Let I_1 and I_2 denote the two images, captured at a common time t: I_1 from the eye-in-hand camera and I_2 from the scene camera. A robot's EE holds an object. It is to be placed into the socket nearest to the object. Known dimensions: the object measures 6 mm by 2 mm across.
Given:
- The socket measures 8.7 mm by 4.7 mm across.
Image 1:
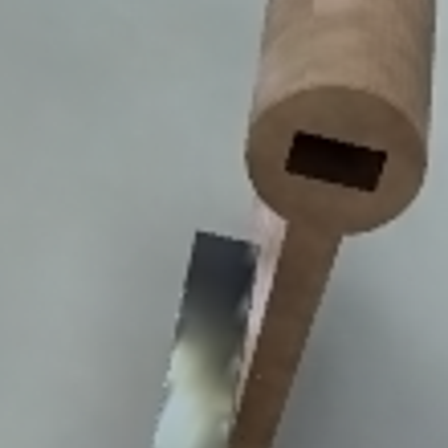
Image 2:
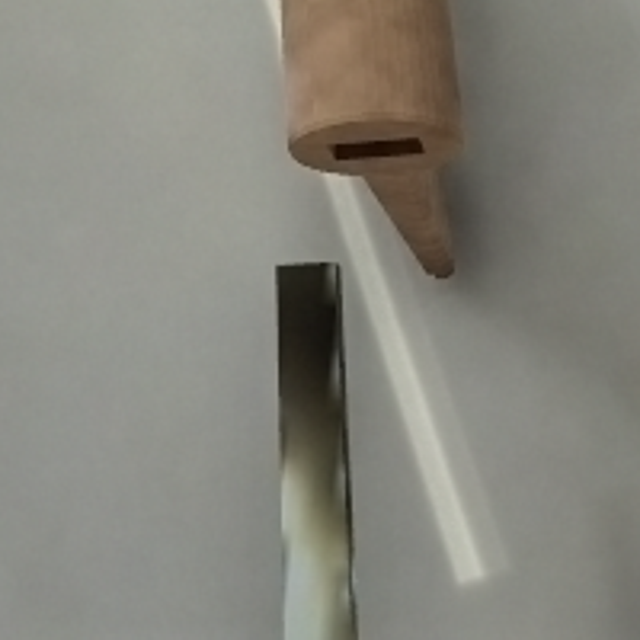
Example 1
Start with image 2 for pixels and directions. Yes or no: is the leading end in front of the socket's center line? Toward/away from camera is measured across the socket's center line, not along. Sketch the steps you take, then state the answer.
Image 2: leading end at [308, 266], socket at [376, 149]
Image 1: leading end at [226, 246], socket at [335, 162]
Let g be the gap along the axis, d the offset away from image 2's camera, and s the offset to the right in image 2
s ≈ -7.3 mm
In image 2 it looks 10.6 mm out along the axis: 0.95 g + 0.31 d + 0.01 s = 10.6
In image 1 it looks 8.5 mm out along the axis: 0.56 g + 0.79 d + 0.25 s = 8.5
Solving: g = 9.1 mm, d = 6.6 mm
Answer: No
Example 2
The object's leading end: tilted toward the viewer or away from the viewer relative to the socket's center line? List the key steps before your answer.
Leading end at [308, 266]
20 mm back along its center line: [316, 499]
If it were straight, that would be at [321, 500]
The difference has a component of 1.0 px toward the viewer
At about 1.5 px/mm, that's 1.0 / 1.5 = 0.7 mm
Its tail end leans asin(0.7 / 20) = 2° that way, so its leading end points away from the viewer
Answer: Away
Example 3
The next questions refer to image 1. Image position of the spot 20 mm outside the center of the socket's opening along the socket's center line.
[322, 291]
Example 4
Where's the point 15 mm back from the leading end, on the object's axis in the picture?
[209, 342]
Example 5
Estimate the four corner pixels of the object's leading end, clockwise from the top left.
[195, 229], [261, 244], [256, 262], [191, 247]
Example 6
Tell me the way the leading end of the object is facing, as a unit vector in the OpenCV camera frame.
[0.08, -0.52, 0.85]
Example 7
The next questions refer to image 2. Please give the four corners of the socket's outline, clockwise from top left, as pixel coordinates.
[326, 145], [419, 137], [425, 153], [335, 160]
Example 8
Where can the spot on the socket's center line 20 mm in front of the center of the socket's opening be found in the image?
[396, 375]
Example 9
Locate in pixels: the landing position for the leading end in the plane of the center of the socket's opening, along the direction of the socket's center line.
[303, 173]
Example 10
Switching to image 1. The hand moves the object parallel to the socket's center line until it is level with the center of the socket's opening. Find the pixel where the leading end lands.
[234, 189]
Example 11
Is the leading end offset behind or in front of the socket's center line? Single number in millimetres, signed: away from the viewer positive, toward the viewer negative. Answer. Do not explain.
4.5
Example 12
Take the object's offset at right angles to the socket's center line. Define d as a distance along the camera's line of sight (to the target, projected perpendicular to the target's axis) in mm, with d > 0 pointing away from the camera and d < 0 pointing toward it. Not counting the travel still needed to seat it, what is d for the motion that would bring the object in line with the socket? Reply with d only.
-4.5
